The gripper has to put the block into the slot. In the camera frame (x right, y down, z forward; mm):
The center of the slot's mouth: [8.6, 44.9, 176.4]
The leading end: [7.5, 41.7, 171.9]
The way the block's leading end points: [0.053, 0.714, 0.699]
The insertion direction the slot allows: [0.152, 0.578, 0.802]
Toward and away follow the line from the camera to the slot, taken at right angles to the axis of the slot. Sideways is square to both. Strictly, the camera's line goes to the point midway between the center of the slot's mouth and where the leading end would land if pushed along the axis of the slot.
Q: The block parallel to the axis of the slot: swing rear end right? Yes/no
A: No
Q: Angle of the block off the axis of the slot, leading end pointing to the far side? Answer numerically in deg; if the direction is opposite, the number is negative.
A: -8.2
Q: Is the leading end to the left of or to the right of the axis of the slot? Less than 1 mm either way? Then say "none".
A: none
